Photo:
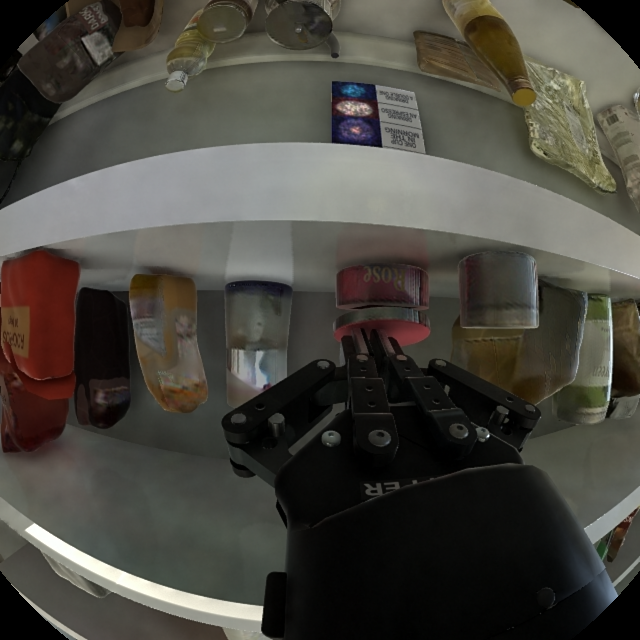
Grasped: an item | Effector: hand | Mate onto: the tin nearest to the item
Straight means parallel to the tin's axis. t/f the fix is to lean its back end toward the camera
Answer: false
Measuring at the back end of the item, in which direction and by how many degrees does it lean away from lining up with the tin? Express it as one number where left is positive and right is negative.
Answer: -3°
